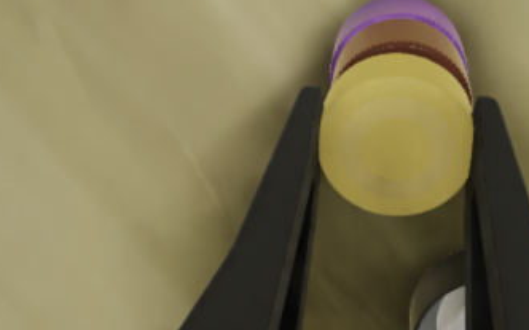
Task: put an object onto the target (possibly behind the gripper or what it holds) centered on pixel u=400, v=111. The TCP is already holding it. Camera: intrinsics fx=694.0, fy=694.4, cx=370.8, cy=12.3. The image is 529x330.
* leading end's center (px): (397, 122)
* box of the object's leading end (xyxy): [321, 52, 473, 188]
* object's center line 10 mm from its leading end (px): (396, 148)
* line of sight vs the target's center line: 23°
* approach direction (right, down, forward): [0.03, -0.27, 0.96]
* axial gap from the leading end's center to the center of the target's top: 4.3 mm
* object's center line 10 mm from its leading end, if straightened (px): (397, 145)
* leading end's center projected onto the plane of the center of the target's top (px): (396, 113)
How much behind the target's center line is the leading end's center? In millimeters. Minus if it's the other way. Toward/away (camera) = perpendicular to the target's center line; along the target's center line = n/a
0.5
